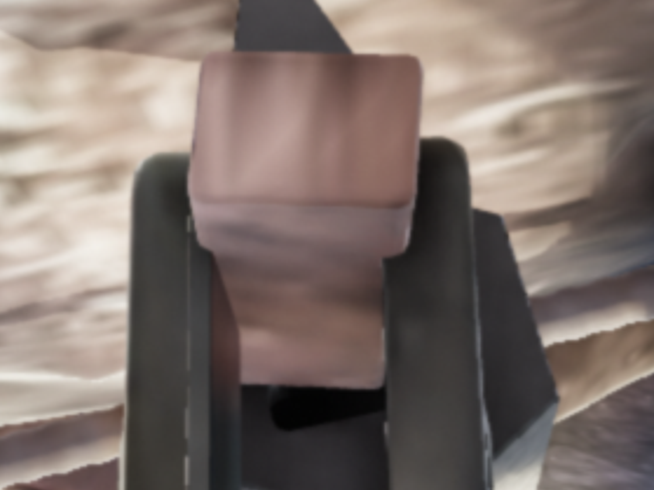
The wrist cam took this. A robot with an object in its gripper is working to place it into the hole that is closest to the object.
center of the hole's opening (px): (359, 338)
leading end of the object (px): (306, 334)
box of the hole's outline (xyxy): [243, 247, 480, 434]
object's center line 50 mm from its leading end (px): (296, 141)
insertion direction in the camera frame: [0.08, 0.52, 0.85]
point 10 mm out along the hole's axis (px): (358, 295)
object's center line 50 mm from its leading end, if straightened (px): (281, 51)
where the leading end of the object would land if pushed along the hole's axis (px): (307, 345)
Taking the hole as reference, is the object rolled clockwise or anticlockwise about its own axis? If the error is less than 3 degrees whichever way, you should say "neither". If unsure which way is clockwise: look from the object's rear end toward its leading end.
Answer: clockwise
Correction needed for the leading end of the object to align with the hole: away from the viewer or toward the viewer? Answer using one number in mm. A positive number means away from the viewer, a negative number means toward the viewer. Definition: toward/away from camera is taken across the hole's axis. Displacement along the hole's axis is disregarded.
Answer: 0
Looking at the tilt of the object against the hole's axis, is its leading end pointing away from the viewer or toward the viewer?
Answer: away
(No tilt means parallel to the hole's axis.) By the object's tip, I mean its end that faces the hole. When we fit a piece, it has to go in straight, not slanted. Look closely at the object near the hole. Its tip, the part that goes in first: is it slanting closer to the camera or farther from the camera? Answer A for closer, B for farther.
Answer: B
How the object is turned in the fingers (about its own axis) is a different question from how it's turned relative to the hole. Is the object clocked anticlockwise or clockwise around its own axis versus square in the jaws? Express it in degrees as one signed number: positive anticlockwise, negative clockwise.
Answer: -4
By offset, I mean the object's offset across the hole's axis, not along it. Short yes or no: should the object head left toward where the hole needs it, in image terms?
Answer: No
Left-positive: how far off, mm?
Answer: 5 mm
